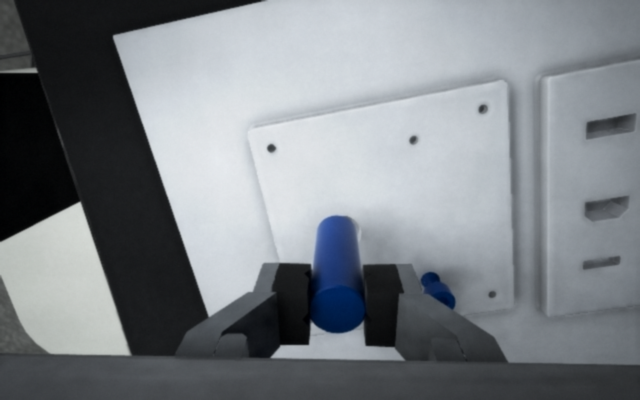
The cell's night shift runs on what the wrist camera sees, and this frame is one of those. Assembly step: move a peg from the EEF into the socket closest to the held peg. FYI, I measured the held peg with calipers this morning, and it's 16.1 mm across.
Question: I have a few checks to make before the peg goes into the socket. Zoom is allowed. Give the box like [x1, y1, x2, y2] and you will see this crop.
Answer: [200, 150, 420, 370]
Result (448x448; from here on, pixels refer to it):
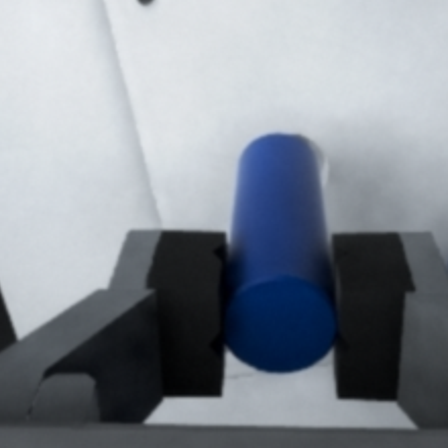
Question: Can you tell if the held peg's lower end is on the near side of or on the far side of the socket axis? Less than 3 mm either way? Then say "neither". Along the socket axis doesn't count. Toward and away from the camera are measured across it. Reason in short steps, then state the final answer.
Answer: Leading end at (278, 170), socket at (290, 169)
Gap along the axis ≈ 23.6 mm
Pushed straight in, it lands at (277, 127)
Its miss has a component of 42.9 px to the near side
Scale that way ≈ 4.05 px/mm
Offset = 42.9 / 4.05 = 10.6 mm
So: Near side
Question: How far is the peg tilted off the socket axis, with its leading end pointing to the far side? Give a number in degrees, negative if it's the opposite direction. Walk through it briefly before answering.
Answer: Leading end at (278, 170)
30 mm back along its center line: (278, 252)
If it were straight, that would be at (279, 248)
The difference has a component of 4.2 px to the far side
At about 5.54 px/mm, that's 4.2 / 5.54 = 0.8 mm
Its rear end leans asin(0.8 / 30) = 2° that way, so its leading end points to the near side
So: -2
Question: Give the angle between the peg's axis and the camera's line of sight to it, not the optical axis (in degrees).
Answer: 26 degrees
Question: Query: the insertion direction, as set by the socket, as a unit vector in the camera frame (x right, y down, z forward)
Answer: [0.04, -0.33, 0.94]
